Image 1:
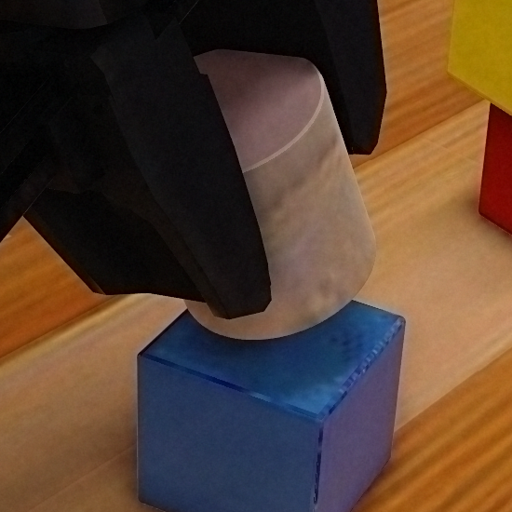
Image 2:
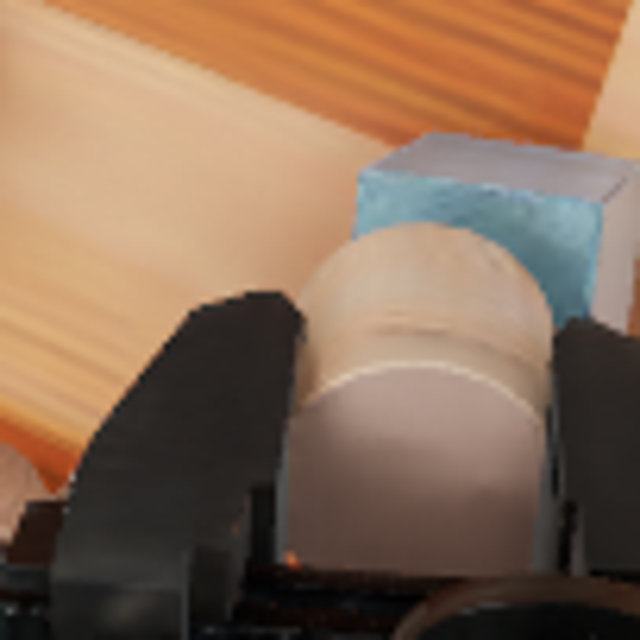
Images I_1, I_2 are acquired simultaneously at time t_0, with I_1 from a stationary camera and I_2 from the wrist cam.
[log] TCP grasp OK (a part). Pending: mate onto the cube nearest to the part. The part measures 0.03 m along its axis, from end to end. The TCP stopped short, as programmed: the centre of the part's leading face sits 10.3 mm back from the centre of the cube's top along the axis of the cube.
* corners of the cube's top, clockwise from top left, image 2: (355, 165), (604, 203), (573, 462), (335, 415)
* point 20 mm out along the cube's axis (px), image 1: (280, 220)
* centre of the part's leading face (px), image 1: (280, 268)
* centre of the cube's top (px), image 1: (275, 334)

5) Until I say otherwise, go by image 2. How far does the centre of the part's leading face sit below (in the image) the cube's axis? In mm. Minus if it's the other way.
1
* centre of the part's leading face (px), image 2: (422, 341)
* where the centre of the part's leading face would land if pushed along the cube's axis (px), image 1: (278, 326)
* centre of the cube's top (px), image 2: (465, 314)

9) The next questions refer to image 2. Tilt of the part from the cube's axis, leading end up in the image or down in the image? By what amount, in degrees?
up, 12°

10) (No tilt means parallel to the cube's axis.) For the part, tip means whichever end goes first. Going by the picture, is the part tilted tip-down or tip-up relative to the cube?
tip-up
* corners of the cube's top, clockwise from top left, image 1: (132, 353), (235, 258), (410, 315), (321, 420)
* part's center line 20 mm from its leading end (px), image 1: (241, 167)

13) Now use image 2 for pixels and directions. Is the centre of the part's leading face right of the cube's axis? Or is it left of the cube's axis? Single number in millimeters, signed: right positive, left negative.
-2

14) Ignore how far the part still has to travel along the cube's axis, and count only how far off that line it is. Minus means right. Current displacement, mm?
2 mm
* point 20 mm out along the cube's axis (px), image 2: (413, 363)
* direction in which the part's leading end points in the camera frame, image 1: [0.18, 0.72, 0.67]
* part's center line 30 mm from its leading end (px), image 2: (415, 492)
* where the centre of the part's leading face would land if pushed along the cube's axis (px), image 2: (448, 316)

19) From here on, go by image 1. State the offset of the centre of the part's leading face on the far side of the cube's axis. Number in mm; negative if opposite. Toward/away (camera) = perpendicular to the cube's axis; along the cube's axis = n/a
2

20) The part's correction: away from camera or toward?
Toward the camera.

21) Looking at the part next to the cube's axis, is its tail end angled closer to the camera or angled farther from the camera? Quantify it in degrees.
closer, 10°

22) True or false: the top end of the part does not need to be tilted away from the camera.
False
